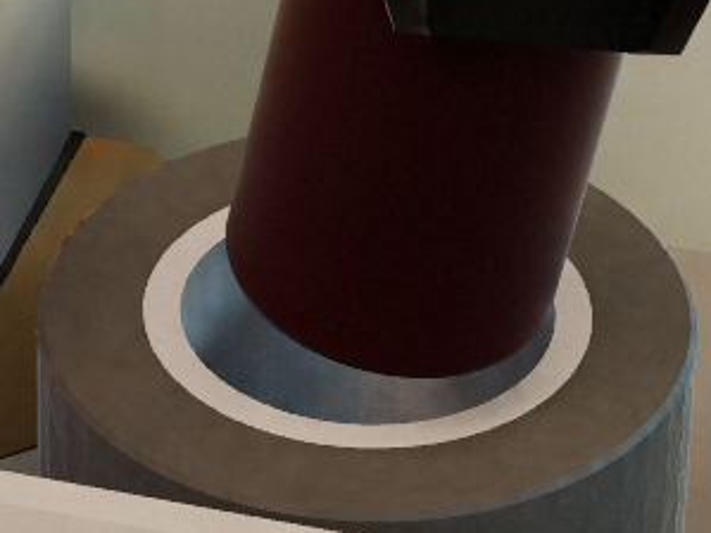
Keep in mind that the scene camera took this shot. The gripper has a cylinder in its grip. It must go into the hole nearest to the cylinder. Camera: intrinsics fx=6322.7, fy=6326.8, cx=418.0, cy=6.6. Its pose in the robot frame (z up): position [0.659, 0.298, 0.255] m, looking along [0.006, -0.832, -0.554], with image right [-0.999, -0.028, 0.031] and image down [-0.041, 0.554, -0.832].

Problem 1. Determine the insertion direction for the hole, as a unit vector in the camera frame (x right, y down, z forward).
[-0.03, 0.83, 0.55]
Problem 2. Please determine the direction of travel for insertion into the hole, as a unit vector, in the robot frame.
[0.00, 0.00, -1.00]
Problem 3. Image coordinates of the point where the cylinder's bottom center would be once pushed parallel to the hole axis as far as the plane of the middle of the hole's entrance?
(386, 336)
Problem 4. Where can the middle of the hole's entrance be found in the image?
(367, 310)
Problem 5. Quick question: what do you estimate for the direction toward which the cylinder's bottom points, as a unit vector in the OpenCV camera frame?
[-0.20, 0.76, 0.61]
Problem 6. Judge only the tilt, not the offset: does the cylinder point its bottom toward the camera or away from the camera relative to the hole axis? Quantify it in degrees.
away, 5 deg
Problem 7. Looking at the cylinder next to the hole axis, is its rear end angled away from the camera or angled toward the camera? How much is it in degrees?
toward, 5 deg
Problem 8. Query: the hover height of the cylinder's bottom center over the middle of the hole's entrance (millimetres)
6.9 mm
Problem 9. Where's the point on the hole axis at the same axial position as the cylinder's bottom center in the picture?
(370, 241)
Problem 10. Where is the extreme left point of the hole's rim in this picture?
(179, 304)
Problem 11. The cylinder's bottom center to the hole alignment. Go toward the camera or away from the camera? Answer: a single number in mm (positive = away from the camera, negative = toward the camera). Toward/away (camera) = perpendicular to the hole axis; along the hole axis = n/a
3.5
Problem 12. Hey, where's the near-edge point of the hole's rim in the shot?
(363, 425)
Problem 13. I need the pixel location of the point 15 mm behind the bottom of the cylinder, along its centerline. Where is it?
(425, 126)
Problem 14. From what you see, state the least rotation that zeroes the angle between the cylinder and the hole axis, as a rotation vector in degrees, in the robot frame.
[5, 10, 0]
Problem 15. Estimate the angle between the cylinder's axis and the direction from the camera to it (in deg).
50 deg
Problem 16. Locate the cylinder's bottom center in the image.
(388, 267)
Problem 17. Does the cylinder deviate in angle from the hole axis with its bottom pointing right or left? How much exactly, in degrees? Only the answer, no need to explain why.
left, 10 deg
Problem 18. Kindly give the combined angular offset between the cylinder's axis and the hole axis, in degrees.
11 deg
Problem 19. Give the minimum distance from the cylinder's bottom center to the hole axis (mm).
3.8 mm
